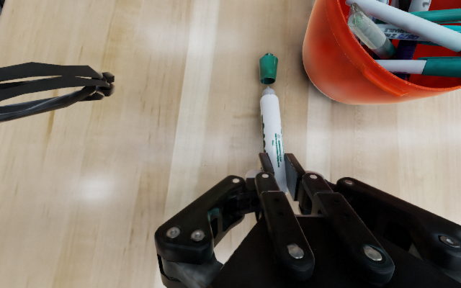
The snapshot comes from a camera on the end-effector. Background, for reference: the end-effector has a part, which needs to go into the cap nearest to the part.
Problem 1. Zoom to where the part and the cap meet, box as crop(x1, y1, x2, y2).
crop(220, 40, 320, 140)
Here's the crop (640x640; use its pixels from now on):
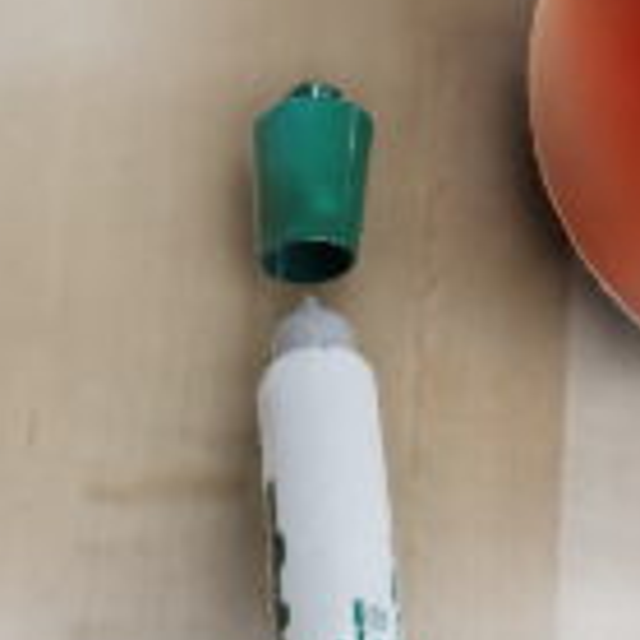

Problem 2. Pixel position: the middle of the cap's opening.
(307, 262)

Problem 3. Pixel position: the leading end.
(308, 297)

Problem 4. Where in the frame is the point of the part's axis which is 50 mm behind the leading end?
(332, 584)

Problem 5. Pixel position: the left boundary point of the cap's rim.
(262, 263)

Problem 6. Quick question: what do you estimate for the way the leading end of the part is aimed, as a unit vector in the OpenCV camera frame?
[0.01, -0.92, 0.39]

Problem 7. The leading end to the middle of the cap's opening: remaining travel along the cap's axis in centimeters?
0.45 cm

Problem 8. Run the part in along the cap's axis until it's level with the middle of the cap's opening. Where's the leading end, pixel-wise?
(309, 269)

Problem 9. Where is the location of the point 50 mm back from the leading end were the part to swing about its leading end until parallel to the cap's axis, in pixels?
(299, 611)

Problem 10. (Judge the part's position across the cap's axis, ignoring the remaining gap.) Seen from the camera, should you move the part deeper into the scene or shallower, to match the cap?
Shallower

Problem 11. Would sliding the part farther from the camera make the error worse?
Yes

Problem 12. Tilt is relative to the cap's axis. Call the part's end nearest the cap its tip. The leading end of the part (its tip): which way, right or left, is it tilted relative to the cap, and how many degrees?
Left, 5°

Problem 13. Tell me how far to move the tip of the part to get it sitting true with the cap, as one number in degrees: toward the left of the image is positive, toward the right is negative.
-5°

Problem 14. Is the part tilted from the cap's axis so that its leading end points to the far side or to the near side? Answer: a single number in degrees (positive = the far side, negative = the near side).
14

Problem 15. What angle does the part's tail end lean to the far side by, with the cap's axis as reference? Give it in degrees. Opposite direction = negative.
-14
